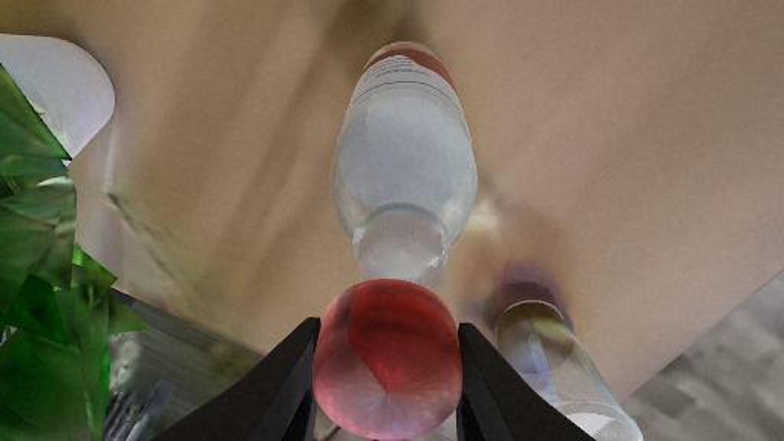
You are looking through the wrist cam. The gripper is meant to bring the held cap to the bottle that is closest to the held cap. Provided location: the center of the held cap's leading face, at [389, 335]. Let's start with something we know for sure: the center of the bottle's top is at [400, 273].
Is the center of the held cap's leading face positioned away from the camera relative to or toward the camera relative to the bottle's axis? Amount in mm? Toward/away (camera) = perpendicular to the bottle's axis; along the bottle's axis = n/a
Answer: toward, 6 mm
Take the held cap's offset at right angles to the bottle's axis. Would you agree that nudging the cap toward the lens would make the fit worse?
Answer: Yes
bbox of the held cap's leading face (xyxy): [321, 278, 457, 385]
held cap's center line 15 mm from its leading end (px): [387, 384]
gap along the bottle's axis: 34 mm
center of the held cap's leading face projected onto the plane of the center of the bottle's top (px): [392, 256]
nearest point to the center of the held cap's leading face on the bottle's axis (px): [399, 354]
